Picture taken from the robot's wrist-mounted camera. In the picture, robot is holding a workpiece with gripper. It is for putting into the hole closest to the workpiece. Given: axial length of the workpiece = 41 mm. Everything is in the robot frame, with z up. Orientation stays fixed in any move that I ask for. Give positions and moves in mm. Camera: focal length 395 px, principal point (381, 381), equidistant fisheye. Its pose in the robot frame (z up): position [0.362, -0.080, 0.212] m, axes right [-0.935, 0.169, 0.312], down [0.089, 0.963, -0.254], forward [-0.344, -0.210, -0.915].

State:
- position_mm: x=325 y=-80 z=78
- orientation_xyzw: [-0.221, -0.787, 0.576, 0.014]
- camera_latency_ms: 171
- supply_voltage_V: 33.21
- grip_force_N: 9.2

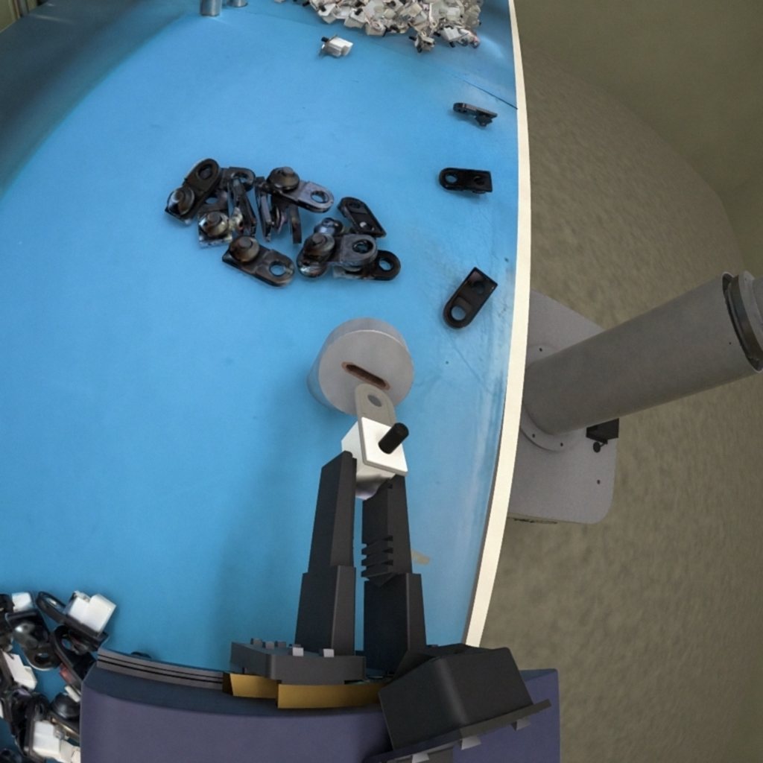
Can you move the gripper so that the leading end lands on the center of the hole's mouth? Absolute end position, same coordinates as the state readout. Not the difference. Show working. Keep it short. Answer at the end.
Now at x=325 y=-80 z=78
Move by x=-1 y=-6 z=-8
x: 325 - 1 = 324
y: -80 - 6 = -86
z: 78 - 8 = 70
So: x=324 y=-86 z=70
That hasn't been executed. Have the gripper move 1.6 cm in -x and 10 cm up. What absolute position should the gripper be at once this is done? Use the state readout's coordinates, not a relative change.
x=309 y=-80 z=178
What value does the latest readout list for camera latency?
171 ms
